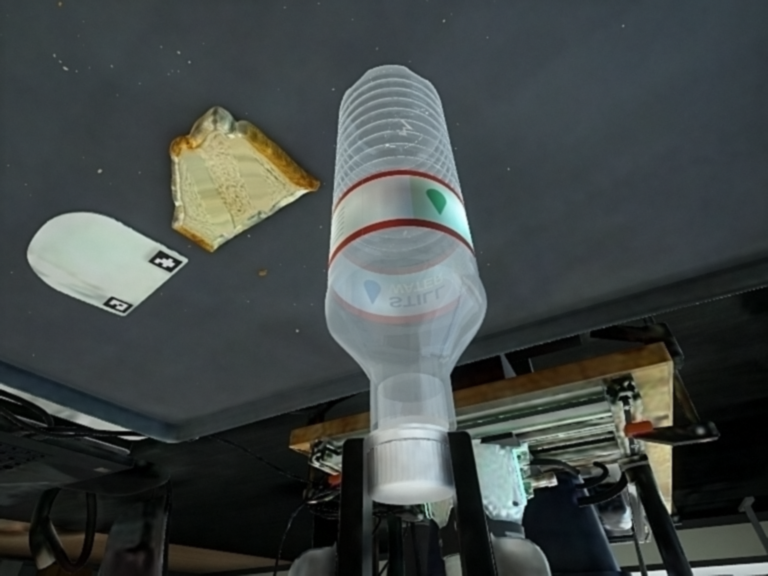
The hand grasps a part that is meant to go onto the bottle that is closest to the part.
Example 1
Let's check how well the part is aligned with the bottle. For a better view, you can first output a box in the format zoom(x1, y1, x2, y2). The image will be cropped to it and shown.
zoom(340, 380, 510, 550)
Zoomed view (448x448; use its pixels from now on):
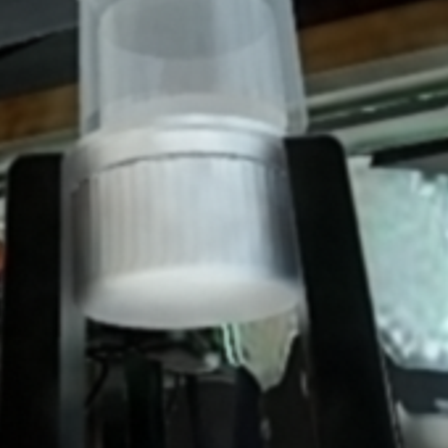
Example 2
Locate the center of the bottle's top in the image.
[193, 129]
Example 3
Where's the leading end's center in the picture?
[179, 152]
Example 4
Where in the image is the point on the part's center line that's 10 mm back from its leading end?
[185, 242]
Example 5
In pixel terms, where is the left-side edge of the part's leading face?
[63, 159]
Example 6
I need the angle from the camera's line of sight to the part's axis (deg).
72
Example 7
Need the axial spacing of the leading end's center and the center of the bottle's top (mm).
2.5
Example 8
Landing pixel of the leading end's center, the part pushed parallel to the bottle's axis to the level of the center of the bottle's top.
[178, 131]
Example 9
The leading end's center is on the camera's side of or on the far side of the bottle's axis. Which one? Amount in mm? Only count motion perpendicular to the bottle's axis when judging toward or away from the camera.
0.1 mm to the far side
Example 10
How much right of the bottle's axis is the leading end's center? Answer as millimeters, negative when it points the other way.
-1.8
